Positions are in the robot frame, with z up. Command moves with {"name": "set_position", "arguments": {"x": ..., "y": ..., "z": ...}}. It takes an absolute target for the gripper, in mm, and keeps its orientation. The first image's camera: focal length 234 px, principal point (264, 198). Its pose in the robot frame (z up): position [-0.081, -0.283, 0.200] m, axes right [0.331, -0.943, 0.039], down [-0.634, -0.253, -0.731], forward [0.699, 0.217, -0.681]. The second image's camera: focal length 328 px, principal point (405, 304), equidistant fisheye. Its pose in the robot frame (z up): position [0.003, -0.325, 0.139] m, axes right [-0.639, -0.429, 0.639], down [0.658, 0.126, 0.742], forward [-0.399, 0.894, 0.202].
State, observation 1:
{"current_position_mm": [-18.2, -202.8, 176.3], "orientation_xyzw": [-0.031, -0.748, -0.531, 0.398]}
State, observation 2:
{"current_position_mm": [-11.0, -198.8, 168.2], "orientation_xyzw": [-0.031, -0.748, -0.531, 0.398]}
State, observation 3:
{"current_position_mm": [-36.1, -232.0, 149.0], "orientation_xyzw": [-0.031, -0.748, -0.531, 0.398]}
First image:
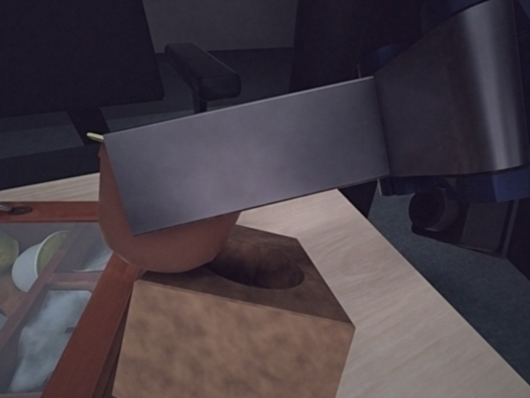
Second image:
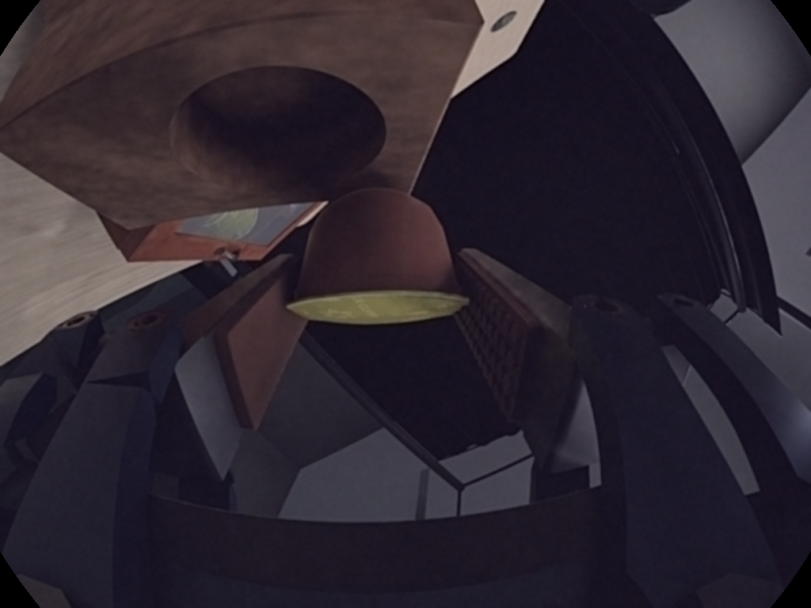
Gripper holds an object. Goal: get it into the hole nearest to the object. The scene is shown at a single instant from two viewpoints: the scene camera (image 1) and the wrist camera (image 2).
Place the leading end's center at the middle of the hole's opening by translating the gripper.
{"name": "set_position", "arguments": {"x": -12.0, "y": -255.9, "z": 126.9}}
